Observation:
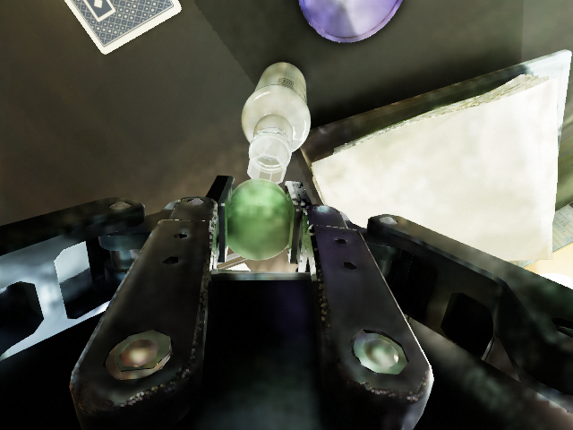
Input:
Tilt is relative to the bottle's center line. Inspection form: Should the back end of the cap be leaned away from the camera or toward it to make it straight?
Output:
The back end should be leaned 7° away from the camera.
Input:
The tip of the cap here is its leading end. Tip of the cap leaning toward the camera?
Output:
No
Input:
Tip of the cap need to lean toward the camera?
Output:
Yes
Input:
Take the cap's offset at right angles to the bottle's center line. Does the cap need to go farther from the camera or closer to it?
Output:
Farther from the camera, by 2 mm.
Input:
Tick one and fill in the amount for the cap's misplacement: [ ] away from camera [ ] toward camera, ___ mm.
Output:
Toward camera, 2 mm
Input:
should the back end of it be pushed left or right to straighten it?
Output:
left
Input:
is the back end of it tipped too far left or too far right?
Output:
right
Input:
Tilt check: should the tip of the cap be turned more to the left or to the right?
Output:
right
